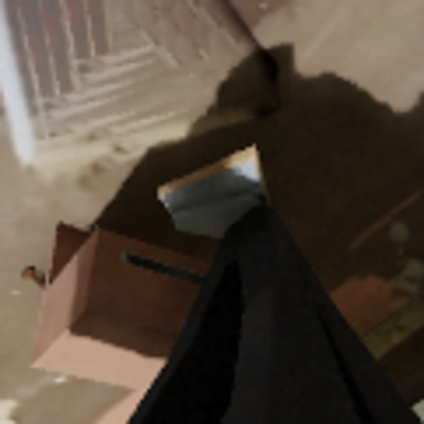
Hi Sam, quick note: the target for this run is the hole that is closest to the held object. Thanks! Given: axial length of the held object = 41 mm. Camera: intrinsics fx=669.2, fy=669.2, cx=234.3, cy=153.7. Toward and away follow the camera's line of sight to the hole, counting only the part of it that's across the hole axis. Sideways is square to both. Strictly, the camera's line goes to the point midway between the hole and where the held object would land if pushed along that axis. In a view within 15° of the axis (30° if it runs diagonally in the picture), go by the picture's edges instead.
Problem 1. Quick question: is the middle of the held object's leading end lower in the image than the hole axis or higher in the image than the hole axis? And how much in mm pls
higher, 3.7 mm
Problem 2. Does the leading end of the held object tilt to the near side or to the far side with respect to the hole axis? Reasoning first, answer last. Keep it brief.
If it were straight, the held object would be seen about 40° from end-on
It's seen about 30° from end-on
Its rear end leans 40 - 30 = 10° to the near side, so its leading end points to the far side
Answer: far side
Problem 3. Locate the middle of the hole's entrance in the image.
(170,271)
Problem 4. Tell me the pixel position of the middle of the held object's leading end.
(190,232)
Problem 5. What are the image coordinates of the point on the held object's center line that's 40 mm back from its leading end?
(249,153)
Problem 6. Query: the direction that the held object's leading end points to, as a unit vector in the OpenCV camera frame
[-0.35, 0.50, 0.79]
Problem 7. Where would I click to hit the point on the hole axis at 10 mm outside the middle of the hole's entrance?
(187,255)
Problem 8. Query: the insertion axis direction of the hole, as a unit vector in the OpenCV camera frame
[-0.51, 0.53, 0.67]
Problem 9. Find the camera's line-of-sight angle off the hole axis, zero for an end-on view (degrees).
37 deg
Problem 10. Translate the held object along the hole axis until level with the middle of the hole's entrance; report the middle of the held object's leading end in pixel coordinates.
(158,263)
